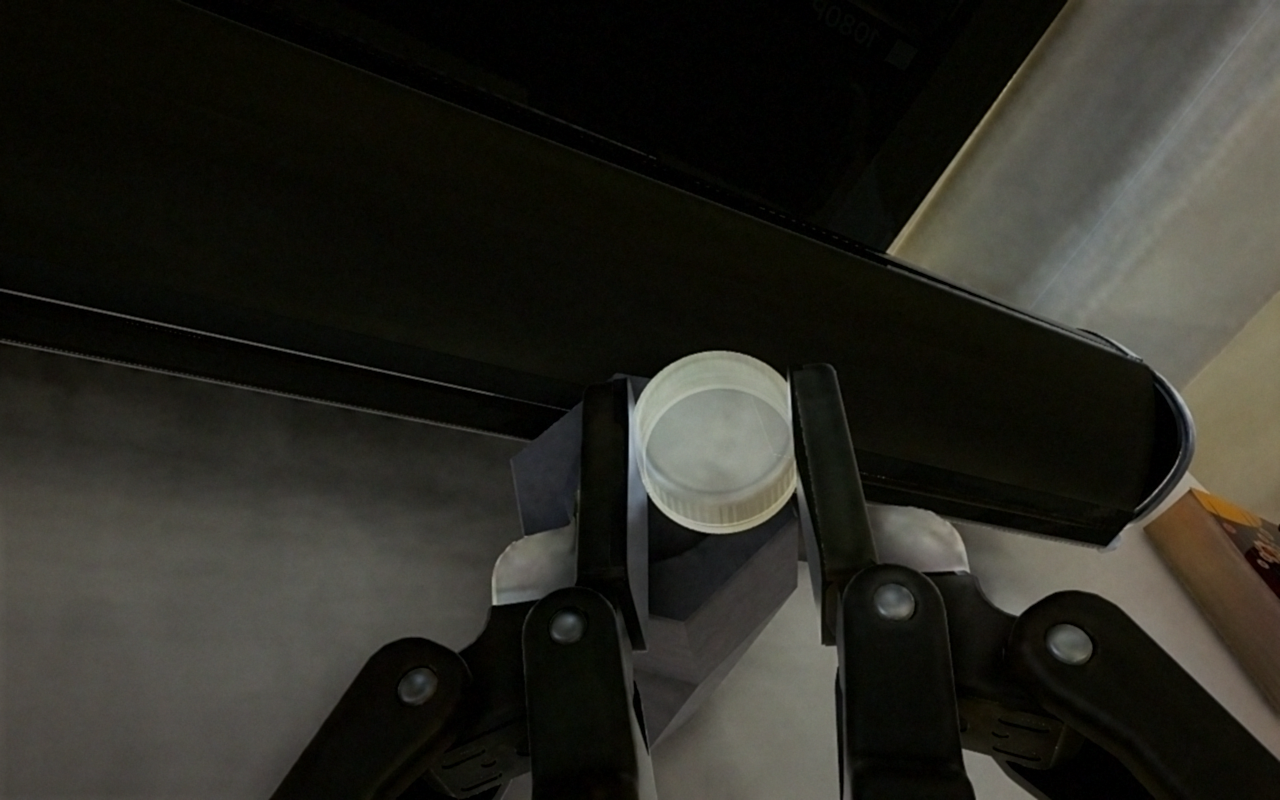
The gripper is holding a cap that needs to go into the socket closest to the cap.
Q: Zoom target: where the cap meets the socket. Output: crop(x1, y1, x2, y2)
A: crop(410, 200, 1000, 790)
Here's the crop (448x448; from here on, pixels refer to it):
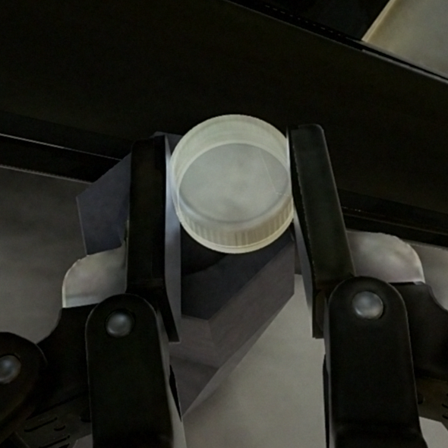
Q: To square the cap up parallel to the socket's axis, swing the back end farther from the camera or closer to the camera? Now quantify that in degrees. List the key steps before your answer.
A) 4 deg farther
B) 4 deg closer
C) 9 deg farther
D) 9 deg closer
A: Leading end at (235, 194)
10 mm back along its center line: (232, 175)
If it were straight, that would be at (232, 168)
The difference has a component of 6.5 px closer to the camera
At about 4.04 px/mm, that's 6.5 / 4.04 = 1.6 mm
Its back end leans asin(1.6 / 10) = 9° that way, so its leading end points farther from the camera
Final answer: C
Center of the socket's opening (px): (180, 217)
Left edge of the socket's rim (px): (117, 228)
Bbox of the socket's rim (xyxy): [117, 164, 243, 274]
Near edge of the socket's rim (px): (188, 274)
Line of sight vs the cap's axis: 23 deg
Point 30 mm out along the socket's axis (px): (160, 137)
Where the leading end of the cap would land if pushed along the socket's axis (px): (237, 208)
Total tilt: 9 deg
